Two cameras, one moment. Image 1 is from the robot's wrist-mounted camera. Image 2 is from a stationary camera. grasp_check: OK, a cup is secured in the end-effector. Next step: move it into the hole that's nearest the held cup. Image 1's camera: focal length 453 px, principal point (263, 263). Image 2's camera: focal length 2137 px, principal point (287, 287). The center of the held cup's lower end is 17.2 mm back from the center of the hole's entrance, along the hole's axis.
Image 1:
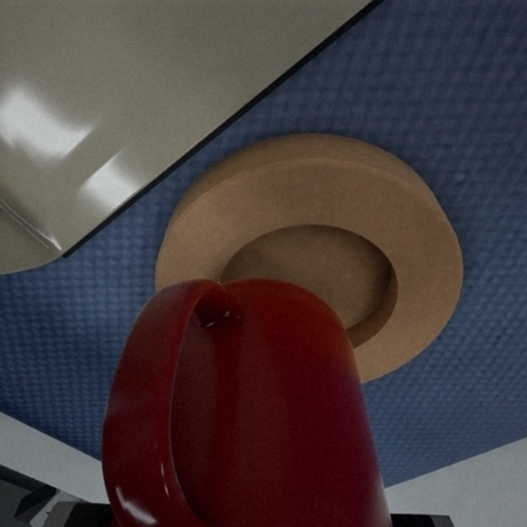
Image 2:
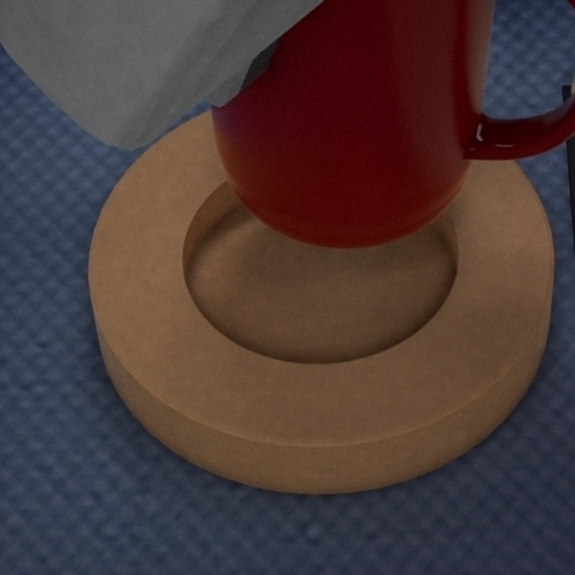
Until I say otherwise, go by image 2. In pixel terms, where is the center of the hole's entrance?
(320, 252)
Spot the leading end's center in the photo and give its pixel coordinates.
(346, 155)
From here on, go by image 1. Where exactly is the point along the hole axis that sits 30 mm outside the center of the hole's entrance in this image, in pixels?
(311, 360)
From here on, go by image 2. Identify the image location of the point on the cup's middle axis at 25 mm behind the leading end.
(346, 87)
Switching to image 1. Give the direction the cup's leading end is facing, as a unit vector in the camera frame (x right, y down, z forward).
[0.02, -0.59, 0.81]
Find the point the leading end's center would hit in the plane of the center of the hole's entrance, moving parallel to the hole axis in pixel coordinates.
(261, 309)
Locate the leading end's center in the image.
(260, 342)
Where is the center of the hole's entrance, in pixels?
(306, 300)
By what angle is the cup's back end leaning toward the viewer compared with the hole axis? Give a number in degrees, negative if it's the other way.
2
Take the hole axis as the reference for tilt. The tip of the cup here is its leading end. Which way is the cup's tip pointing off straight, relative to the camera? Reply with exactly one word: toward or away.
away
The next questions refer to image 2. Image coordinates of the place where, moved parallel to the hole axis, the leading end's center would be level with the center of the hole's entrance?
(347, 200)
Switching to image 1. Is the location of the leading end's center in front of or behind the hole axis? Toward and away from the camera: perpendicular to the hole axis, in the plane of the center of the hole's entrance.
behind
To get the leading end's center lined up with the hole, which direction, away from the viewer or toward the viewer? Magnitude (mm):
4.7 mm toward
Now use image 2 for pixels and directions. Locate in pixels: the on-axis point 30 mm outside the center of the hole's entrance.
(316, 173)
